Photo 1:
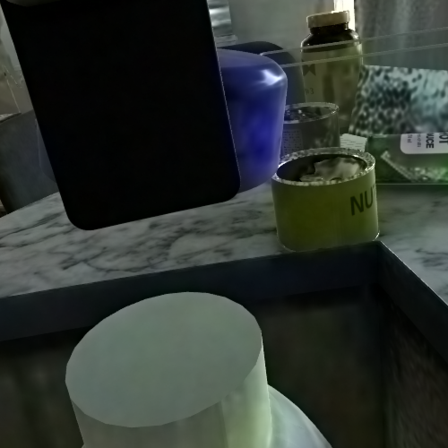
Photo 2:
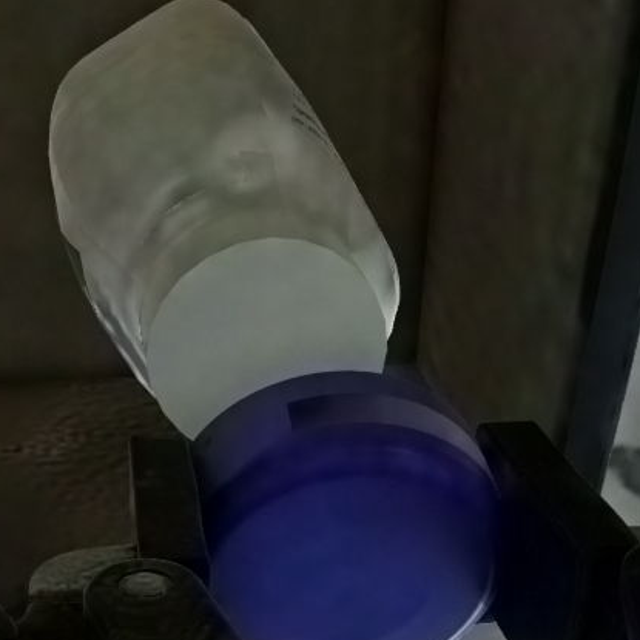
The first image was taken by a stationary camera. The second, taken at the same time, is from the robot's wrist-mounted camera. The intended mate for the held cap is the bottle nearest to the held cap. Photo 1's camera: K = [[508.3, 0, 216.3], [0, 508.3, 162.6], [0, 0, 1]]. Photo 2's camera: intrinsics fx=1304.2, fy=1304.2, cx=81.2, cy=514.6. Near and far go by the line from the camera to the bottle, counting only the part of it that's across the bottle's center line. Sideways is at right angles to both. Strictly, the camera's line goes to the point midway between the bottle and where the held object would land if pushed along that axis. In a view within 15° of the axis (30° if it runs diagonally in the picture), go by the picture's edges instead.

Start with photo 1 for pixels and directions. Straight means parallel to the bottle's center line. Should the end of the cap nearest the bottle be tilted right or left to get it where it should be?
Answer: right

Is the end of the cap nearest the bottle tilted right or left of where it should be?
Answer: left

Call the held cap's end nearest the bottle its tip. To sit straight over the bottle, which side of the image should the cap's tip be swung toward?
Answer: Right

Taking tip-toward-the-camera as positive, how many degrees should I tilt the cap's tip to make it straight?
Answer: 2 degrees

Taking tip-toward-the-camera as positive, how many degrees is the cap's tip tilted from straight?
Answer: -2 degrees

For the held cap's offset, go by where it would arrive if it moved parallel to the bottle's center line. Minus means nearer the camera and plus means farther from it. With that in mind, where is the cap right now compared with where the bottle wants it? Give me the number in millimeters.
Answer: +1.9 mm

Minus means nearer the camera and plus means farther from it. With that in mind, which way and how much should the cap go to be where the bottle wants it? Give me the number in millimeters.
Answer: -1.9 mm

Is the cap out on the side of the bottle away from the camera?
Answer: Yes

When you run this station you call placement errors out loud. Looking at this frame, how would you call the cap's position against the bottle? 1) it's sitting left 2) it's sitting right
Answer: 2

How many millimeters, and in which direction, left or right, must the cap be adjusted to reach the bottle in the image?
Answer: 6.1 mm, left

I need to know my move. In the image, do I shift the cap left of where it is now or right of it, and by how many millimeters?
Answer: Left of it, 6.1 mm
